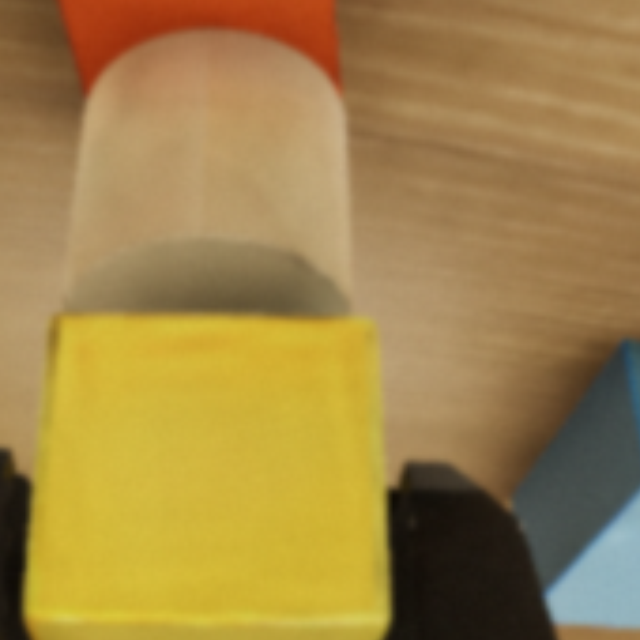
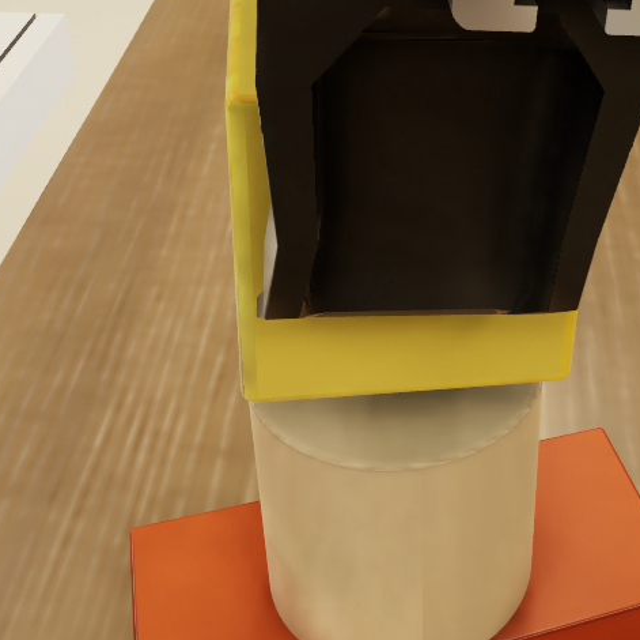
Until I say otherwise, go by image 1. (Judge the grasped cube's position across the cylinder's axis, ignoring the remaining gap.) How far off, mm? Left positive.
-0.7 mm
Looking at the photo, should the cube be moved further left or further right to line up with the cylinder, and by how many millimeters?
Further left, 0.7 mm
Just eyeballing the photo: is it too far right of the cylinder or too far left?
It's too far right.
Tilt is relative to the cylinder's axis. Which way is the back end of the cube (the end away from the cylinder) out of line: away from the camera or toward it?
Away from the camera
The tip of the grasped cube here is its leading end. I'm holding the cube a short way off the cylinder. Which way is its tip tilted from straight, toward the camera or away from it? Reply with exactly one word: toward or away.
toward
